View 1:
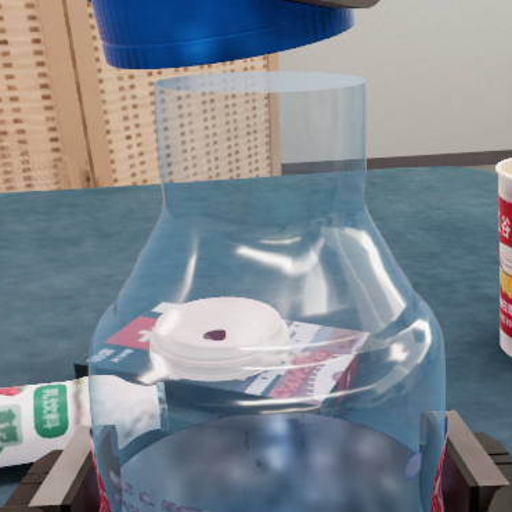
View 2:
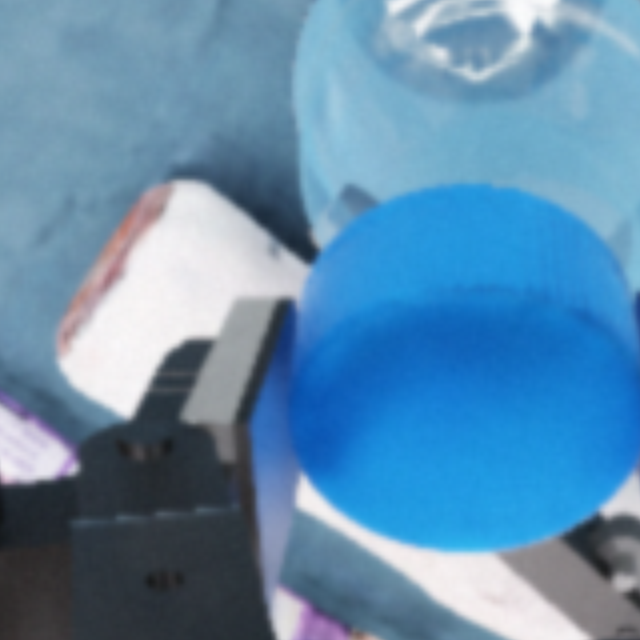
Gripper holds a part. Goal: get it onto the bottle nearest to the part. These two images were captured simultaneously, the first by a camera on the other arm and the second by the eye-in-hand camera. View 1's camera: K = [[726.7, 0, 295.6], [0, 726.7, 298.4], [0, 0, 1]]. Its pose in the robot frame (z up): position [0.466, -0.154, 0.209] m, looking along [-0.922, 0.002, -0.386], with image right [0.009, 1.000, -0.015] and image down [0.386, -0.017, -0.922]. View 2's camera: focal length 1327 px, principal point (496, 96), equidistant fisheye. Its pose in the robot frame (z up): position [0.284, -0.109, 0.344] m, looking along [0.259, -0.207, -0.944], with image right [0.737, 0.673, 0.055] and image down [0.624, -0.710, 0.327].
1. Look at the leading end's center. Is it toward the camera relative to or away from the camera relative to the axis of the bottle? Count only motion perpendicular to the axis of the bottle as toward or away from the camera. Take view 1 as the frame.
away
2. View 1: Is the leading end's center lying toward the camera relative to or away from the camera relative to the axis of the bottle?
away
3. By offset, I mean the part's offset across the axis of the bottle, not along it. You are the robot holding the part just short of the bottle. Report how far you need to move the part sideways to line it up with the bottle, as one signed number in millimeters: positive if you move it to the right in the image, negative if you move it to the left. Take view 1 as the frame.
+4.5 mm
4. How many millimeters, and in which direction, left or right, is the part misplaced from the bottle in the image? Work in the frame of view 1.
4.5 mm, left
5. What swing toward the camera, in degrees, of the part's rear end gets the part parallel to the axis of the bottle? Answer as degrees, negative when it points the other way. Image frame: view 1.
-5
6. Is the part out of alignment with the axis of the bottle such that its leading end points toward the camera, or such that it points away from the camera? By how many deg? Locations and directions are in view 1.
away, 5°
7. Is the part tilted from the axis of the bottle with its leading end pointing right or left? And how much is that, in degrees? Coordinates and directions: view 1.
right, 7°
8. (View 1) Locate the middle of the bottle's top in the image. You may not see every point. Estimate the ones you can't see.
(260, 79)
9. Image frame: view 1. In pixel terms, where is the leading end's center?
(231, 40)
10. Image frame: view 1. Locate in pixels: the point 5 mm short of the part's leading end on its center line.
(225, 8)
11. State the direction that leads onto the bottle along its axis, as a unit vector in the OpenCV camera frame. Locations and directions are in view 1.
[0.02, 0.92, 0.39]
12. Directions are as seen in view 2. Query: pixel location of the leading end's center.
(466, 324)
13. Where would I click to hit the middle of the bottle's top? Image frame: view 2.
(522, 302)
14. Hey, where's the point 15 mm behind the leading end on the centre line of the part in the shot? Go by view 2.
(468, 406)
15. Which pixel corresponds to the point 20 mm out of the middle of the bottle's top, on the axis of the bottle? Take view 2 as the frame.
(535, 385)
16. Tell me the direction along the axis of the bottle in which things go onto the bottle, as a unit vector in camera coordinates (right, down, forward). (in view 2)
[-0.05, -0.33, 0.94]
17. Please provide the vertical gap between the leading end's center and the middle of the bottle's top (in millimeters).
5.6 mm
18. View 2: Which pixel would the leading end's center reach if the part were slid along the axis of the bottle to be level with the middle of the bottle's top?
(464, 303)
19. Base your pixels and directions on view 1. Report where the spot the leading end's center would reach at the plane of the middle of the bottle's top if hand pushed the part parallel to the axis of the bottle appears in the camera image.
(232, 76)
